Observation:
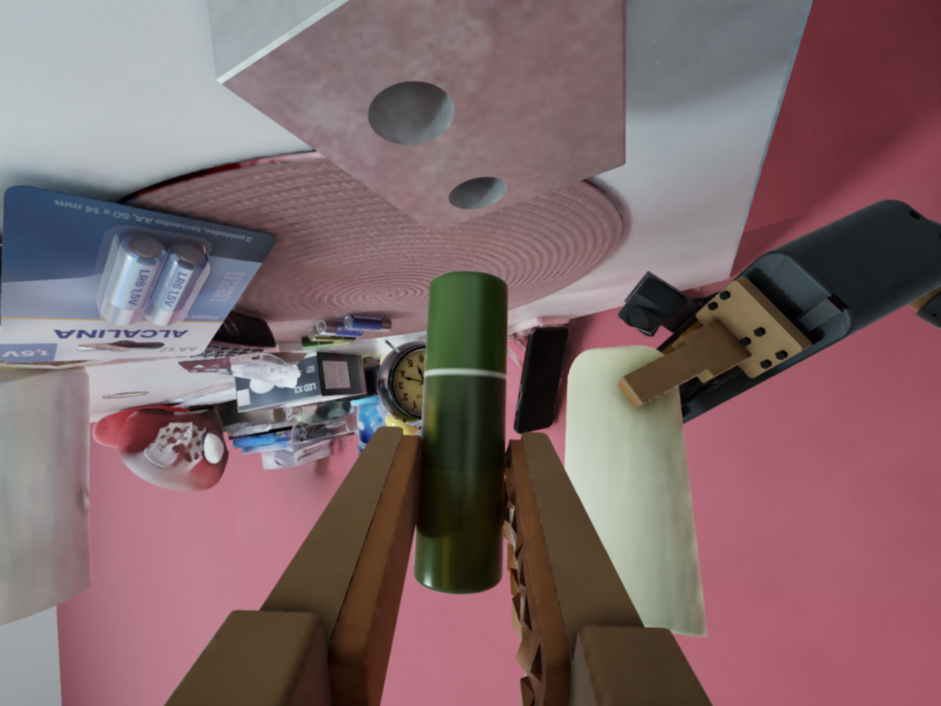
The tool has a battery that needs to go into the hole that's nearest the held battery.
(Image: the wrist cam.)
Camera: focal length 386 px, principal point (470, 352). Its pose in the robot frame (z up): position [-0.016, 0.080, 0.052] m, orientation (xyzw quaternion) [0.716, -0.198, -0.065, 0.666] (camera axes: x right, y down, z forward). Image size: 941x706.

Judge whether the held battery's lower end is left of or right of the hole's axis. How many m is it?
right, 0.0053 m
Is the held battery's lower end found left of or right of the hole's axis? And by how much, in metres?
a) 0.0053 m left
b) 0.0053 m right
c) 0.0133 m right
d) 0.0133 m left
b
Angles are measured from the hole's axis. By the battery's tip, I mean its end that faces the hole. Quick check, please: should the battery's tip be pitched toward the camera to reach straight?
Yes
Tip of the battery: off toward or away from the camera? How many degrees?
Away, 4°
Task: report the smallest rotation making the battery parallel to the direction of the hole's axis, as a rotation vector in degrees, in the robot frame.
[8, 9, 0]
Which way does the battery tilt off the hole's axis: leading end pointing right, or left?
right
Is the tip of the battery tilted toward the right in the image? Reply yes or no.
yes
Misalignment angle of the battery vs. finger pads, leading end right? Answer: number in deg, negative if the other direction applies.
0
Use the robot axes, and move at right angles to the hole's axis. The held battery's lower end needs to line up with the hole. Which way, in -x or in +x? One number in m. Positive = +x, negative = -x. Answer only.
-0.0049
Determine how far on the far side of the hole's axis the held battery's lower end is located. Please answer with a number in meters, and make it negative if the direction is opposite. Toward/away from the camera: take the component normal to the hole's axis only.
0.0001
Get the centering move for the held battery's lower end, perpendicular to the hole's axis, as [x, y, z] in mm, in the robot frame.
[-4.9, 2.1, 0.0]
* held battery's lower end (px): (469, 276)
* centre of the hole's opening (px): (412, 116)
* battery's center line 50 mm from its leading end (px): (457, 576)
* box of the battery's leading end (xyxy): [432, 262, 505, 289]
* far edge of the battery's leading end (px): (469, 289)
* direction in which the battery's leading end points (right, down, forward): [0.03, -0.98, 0.18]
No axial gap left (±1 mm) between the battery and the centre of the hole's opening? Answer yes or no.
no
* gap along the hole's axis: 0.0326 m
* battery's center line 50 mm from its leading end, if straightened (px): (519, 563)
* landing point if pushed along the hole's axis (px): (439, 112)
